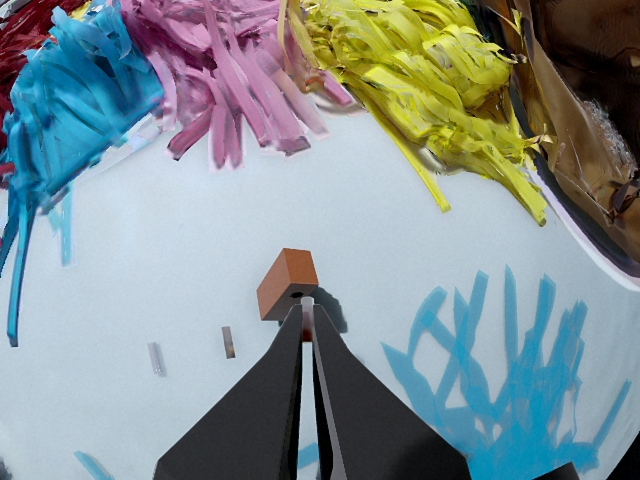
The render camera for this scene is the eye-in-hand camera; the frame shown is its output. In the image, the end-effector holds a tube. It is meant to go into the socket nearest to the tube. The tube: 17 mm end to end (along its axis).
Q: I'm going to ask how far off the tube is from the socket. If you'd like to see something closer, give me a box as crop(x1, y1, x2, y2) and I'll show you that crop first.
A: crop(230, 240, 350, 360)
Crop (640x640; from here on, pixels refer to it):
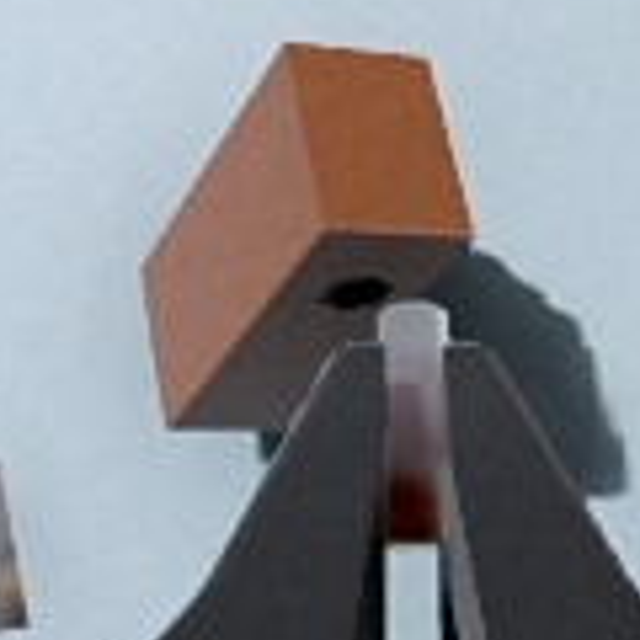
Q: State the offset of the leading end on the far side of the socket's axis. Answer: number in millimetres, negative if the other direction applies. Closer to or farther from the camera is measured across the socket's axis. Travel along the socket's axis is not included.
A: -4.7
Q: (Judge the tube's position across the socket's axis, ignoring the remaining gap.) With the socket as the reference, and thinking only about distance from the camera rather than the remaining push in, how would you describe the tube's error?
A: Closer to the camera than the target
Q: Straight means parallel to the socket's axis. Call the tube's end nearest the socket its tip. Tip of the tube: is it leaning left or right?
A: Right.
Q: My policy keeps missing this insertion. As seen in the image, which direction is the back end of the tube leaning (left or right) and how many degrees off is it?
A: Left, 12 degrees
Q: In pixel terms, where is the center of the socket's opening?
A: (356, 294)
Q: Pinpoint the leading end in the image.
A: (413, 315)
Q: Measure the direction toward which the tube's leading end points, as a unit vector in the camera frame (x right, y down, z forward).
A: [-0.02, -0.81, 0.59]
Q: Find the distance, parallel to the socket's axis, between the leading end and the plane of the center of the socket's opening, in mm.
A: 4.9 mm
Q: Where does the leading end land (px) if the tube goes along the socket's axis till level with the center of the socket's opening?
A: (398, 255)
